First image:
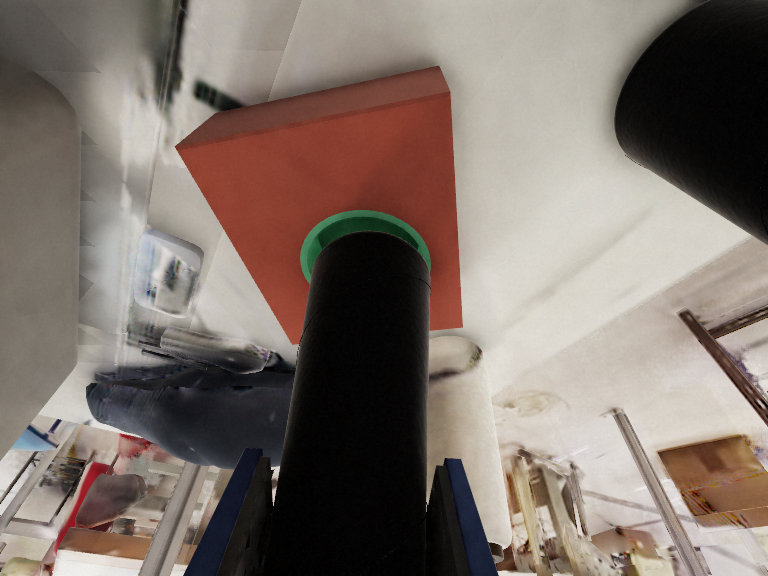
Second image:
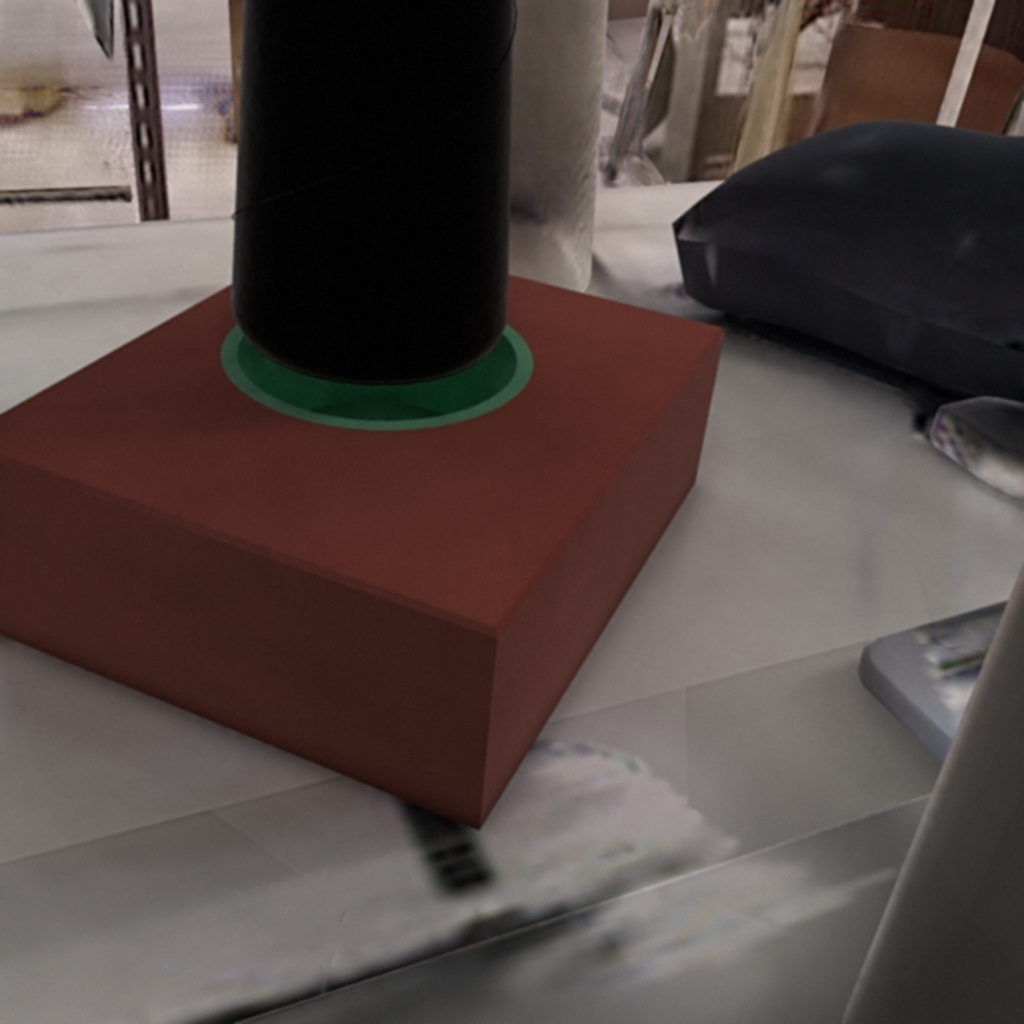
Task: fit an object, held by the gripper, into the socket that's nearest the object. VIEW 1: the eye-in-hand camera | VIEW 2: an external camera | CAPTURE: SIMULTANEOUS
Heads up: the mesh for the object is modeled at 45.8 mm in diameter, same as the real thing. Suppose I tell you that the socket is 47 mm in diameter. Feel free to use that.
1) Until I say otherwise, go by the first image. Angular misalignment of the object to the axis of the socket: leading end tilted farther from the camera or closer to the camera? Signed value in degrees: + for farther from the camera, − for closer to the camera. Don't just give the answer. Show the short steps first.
If it were straight, the object would be seen about 41° from end-on
It's seen about 42° from end-on
Its back end leans 42 - 41 = 1° farther from the camera, so its leading end points closer to the camera
So: -1
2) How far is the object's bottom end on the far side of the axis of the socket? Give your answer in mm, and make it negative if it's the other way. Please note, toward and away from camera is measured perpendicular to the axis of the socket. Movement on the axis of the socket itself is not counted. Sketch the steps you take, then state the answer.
The first image: leading end at x=371, y=273, socket at x=366, y=267
The second image: leading end at x=370, y=329, socket at x=378, y=351
Let g be the gap along the axis, d the offset away from the first image's camera, and s the offset to the right in the first image
s ≈ 2.5 mm
In the first image it looks 2.3 mm out along the axis: 0.64 g + 0.77 d - 0.01 s = 2.3
In the second image it looks 3.7 mm out along the axis: 0.9 g + 0.31 d + 0.32 s = 3.7
Solving: g = 3.1 mm, d = 0.5 mm
So: 0.5
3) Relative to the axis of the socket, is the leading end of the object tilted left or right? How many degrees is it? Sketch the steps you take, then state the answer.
Leading end at x=371, y=273
50 mm back along its center line: x=361, y=386
If it were straight, that would be at x=363, y=384
The difference has a component of 1.8 px left
At about 3.4 px/mm, that's 1.8 / 3.4 = 0.5 mm
Its back end leans asin(0.5 / 50) = 1° that way, so its leading end points right
So: Right, 1 degree
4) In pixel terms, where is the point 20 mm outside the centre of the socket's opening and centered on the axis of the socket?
x=362, y=302
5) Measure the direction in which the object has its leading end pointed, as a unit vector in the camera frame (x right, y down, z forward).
[0.04, -0.69, 0.72]
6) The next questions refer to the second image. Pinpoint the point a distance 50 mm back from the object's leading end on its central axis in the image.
x=380, y=17
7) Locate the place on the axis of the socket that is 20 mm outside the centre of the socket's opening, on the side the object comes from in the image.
x=380, y=238
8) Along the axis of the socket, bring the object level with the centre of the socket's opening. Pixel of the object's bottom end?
x=370, y=345
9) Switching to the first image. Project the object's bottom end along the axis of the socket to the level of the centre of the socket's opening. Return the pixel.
x=372, y=269
